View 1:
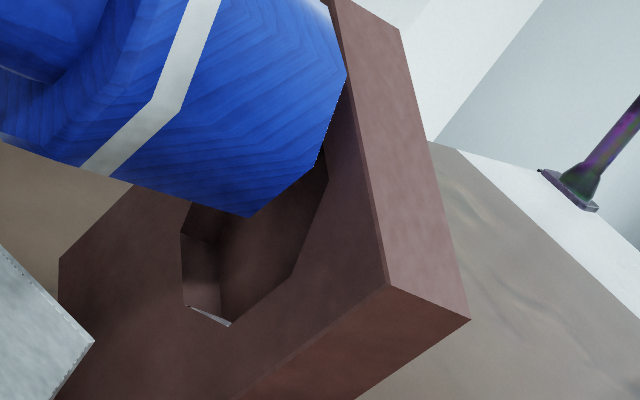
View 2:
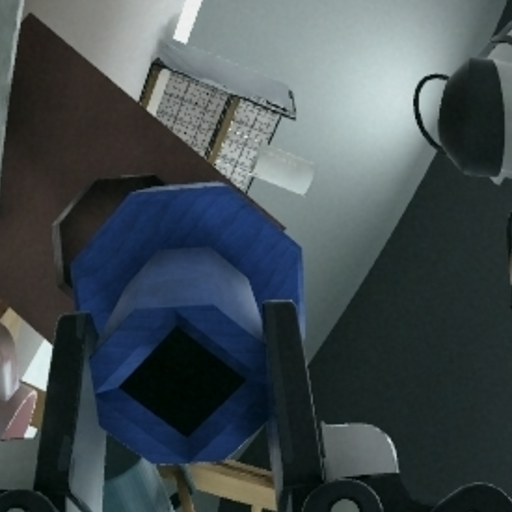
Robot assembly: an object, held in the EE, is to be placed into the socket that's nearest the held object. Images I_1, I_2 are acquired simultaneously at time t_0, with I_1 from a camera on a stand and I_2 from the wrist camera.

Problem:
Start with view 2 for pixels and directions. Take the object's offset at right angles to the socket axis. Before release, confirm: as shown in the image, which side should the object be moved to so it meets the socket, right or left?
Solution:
Left
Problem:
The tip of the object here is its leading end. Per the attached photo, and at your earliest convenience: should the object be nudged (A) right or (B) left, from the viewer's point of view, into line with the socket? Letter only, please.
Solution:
B
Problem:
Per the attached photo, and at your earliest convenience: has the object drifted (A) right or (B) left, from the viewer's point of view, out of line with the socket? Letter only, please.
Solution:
A
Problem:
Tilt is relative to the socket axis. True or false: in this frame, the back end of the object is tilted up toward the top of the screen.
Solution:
False
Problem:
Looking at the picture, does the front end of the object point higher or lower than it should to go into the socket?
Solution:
higher
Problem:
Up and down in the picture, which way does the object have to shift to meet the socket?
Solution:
Up
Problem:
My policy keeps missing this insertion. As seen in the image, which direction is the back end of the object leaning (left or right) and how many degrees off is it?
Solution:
Left, 2 degrees
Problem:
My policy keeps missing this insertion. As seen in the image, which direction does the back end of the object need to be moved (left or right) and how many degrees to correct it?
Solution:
Right, 2 degrees
